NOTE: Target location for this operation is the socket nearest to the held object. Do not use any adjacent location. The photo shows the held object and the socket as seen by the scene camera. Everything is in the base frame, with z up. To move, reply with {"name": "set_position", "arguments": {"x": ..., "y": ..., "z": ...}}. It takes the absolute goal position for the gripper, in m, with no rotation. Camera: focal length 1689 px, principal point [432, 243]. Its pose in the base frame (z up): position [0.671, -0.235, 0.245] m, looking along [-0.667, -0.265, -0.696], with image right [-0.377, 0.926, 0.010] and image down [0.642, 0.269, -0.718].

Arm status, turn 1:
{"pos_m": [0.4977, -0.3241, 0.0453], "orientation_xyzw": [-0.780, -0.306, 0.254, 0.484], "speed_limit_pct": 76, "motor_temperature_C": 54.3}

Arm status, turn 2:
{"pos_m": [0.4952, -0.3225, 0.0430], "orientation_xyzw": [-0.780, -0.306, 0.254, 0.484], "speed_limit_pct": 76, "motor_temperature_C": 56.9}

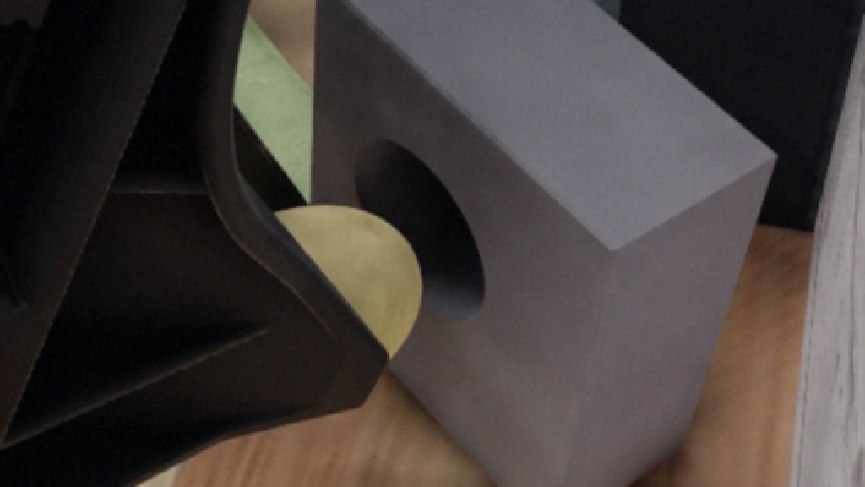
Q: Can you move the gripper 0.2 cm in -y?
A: {"name": "set_position", "arguments": {"x": 0.4952, "y": -0.3245, "z": 0.0430}}
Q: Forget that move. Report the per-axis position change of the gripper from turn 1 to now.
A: [-0.0025, 0.0016, -0.0023]
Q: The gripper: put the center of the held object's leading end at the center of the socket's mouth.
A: {"name": "set_position", "arguments": {"x": 0.4931, "y": -0.3212, "z": 0.0470}}
